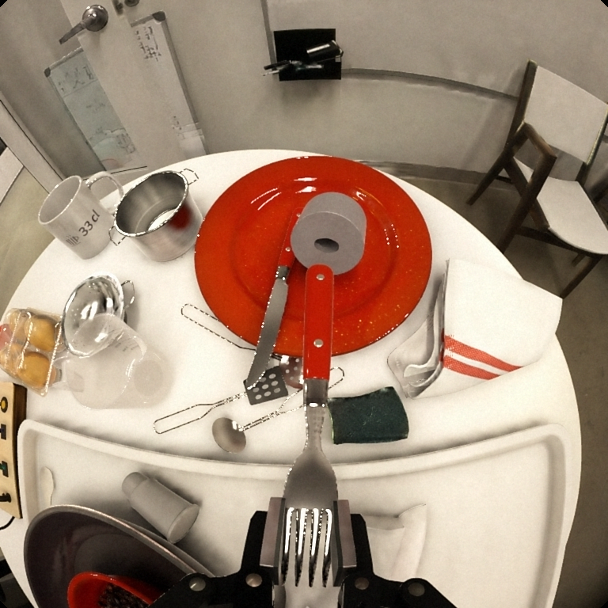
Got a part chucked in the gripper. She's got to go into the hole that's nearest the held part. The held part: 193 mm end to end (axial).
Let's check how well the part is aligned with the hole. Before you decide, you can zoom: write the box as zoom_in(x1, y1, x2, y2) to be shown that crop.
zoom_in(230, 200, 390, 360)
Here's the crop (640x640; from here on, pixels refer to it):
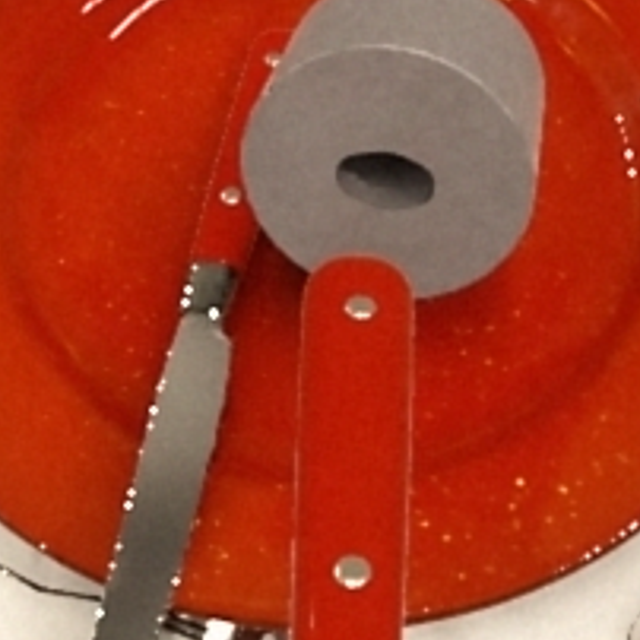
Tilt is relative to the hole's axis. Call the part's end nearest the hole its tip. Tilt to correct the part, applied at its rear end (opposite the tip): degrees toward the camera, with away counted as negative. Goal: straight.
4°
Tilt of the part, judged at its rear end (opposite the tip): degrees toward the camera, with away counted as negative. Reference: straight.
-4°
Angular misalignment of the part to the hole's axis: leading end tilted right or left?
left
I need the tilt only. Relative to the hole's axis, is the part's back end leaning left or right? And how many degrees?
right, 10°
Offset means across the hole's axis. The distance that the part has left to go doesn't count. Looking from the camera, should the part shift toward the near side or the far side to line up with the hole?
Far side
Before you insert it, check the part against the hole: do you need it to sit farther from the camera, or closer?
Farther
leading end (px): (359, 263)
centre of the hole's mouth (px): (385, 181)
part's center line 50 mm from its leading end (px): (351, 491)
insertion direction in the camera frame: [0.22, -0.67, 0.71]
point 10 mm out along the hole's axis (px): (376, 207)
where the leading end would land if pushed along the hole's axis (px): (390, 163)
